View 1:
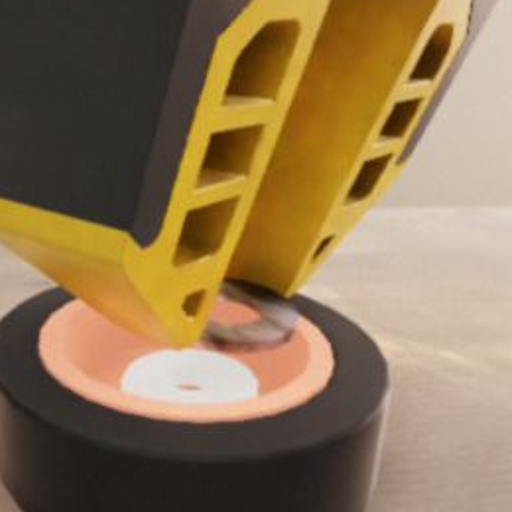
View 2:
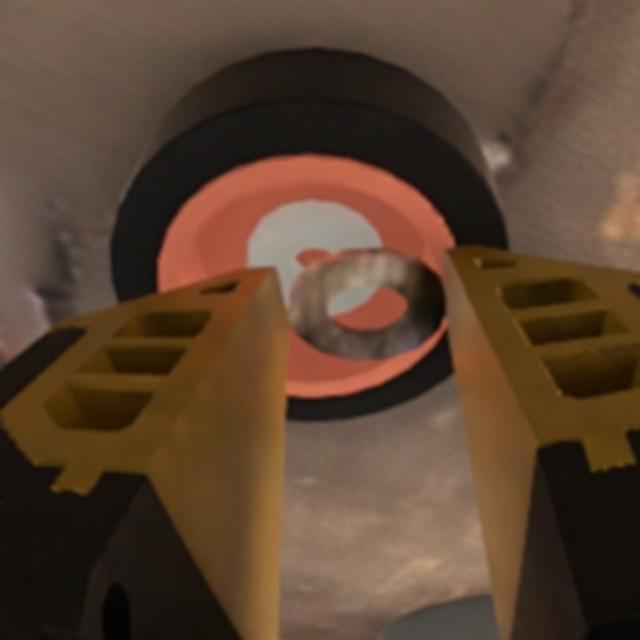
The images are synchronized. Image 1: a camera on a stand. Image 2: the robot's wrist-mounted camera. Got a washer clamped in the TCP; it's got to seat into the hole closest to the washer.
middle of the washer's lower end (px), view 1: (225, 316)
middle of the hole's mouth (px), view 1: (184, 336)
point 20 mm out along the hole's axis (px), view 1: (188, 226)
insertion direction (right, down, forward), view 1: [-0.02, 0.93, 0.37]
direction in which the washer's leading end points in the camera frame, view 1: [-0.07, 0.90, 0.43]
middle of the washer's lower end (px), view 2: (367, 303)
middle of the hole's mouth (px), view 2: (309, 294)
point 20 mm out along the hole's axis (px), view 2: (305, 384)
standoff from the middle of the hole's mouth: 1 mm
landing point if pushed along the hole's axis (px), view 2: (367, 298)
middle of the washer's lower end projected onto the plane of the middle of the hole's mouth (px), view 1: (225, 323)

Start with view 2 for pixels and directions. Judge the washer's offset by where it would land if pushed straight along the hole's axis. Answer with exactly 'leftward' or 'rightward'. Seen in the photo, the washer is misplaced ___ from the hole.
rightward

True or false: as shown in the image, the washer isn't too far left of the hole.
True

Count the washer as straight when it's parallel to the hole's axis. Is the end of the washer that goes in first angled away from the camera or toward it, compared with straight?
toward

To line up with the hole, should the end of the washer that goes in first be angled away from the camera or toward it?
away

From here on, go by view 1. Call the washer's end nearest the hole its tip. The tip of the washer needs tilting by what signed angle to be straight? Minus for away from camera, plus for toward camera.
+4°

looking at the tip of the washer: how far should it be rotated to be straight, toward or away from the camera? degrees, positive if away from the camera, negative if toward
-4°

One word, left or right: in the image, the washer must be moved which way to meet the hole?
left
